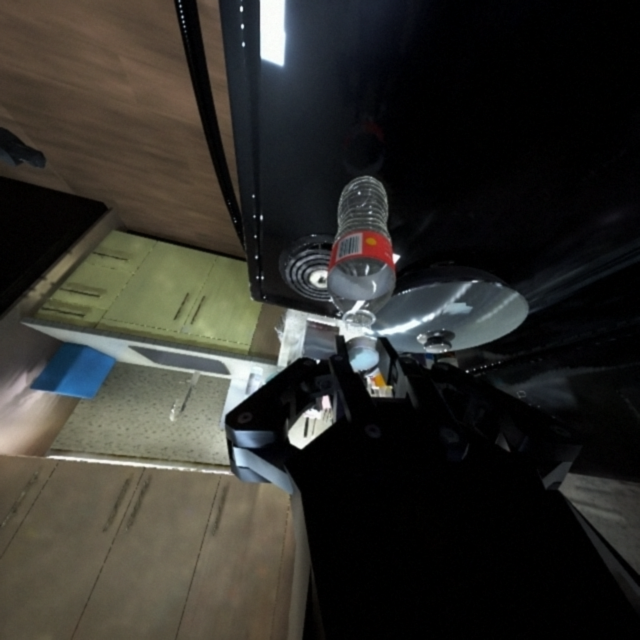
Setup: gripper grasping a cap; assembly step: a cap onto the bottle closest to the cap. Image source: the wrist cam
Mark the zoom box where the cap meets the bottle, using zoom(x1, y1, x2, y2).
zoom(320, 290, 420, 390)
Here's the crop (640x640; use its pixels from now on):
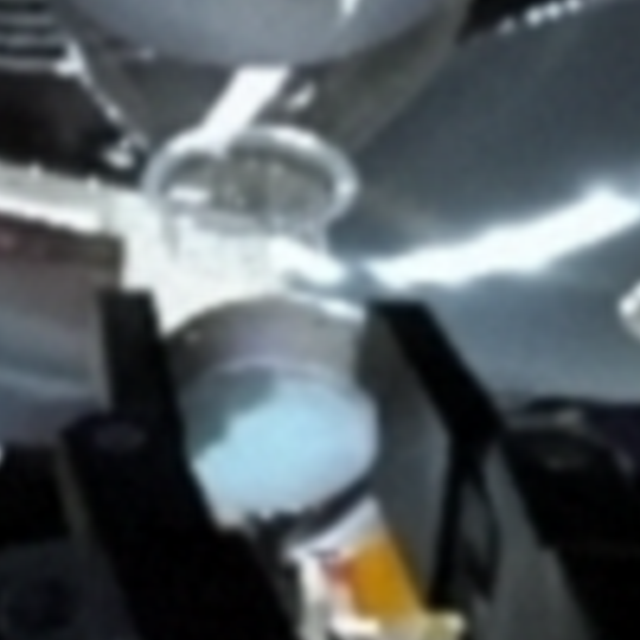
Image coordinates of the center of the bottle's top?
(244, 252)
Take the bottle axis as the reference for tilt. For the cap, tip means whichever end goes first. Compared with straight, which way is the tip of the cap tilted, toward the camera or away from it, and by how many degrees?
Away from the camera, 21°
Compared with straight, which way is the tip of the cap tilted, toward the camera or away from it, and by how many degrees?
Away from the camera, 21°
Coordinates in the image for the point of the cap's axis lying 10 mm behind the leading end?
(266, 437)
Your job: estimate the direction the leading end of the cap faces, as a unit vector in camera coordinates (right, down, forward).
[0.02, -0.63, 0.78]
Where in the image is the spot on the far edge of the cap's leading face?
(259, 449)
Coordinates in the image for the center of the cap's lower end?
(255, 376)
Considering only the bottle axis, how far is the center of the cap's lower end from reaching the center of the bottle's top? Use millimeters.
19 mm
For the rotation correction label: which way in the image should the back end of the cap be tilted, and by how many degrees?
Left, 8°
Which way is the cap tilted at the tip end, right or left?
Left
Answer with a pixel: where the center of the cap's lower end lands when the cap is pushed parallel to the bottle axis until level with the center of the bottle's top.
(257, 243)
